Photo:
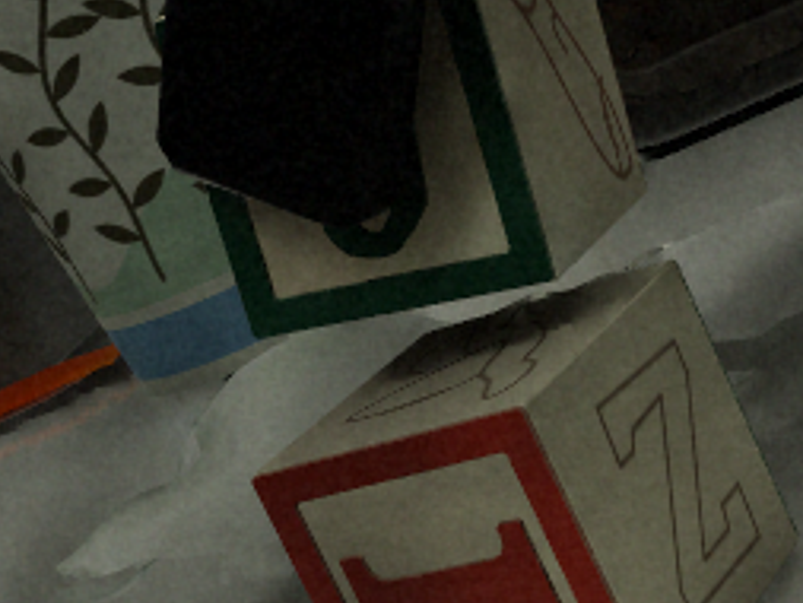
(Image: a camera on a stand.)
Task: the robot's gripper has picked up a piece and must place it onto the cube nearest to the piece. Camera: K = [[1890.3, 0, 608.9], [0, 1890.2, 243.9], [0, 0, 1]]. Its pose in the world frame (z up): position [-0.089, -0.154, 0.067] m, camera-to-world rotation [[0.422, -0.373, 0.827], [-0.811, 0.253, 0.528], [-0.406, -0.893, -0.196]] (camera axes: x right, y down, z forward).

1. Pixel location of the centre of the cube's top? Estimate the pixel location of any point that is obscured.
(467, 363)

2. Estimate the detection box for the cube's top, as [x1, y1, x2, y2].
[244, 254, 678, 478]

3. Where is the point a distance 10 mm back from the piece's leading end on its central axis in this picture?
(431, 162)

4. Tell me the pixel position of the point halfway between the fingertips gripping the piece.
(389, 139)

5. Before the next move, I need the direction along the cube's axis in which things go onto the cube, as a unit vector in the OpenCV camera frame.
[0.41, 0.89, 0.20]

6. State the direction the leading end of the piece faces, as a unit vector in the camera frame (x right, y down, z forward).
[0.26, 0.94, 0.20]

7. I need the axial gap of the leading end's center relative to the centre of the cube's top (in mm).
5.9

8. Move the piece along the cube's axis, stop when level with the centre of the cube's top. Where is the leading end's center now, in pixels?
(488, 319)

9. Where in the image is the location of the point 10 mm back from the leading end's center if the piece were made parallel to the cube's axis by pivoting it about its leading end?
(416, 167)

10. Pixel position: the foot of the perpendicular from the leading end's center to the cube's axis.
(439, 303)

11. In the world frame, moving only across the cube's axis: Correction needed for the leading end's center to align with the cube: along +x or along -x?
-x

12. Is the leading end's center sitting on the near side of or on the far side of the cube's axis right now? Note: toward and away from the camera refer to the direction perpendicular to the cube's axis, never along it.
Far side

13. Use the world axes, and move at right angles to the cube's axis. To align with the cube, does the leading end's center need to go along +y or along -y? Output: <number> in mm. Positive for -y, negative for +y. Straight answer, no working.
5.4

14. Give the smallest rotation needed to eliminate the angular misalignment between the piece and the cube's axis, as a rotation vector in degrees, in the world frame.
[-8, -4, 0]

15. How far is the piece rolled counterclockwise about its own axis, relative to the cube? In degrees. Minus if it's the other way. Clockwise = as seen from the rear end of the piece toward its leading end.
11

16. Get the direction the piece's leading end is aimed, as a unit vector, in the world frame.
[-0.07, 0.13, -0.99]

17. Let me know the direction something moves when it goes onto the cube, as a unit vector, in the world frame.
[0.00, 0.00, -1.00]

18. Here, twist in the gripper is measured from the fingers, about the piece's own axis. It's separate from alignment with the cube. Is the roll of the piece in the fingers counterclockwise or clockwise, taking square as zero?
Counterclockwise
